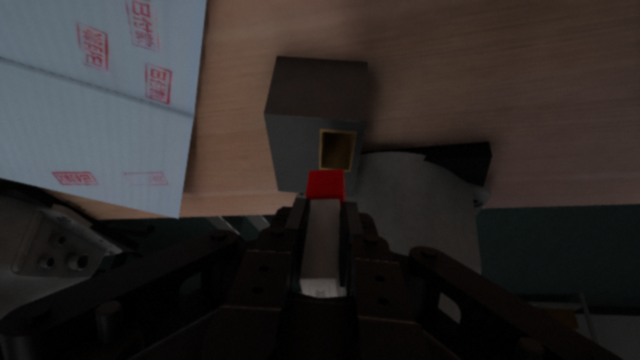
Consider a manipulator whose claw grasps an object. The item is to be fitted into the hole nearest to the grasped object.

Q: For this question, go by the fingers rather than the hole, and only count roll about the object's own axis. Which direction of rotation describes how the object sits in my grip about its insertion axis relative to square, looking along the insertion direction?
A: Counterclockwise
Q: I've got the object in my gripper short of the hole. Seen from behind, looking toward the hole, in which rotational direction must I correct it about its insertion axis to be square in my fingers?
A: Clockwise
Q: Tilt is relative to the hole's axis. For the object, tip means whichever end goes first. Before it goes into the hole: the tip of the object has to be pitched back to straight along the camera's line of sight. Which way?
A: Toward the lens
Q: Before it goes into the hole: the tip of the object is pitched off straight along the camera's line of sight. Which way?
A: Away from the lens
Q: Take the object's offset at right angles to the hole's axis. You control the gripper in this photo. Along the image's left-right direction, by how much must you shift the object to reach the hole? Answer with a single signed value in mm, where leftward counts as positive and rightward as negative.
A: -2 mm
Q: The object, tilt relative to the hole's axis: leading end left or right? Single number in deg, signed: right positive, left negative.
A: 0
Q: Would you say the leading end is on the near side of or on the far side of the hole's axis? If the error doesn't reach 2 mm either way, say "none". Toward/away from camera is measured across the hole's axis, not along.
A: Near side
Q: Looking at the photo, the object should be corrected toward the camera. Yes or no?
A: No
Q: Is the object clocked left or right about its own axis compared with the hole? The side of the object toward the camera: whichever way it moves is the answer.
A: Left
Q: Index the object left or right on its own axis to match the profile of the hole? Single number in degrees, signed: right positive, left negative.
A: +8
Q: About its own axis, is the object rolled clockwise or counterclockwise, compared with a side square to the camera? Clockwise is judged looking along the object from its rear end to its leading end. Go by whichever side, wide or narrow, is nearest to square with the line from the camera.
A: Counterclockwise
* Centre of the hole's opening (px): (336, 152)
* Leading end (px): (329, 196)
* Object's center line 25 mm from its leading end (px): (327, 229)
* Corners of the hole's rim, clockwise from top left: (322, 131), (354, 134), (348, 170), (321, 167)
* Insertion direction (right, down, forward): [0.08, -0.85, 0.52]
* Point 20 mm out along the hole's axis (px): (334, 178)
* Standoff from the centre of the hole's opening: 38 mm
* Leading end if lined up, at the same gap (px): (332, 205)
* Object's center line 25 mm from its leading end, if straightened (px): (326, 238)
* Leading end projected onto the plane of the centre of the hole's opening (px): (333, 142)
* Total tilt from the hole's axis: 19 degrees
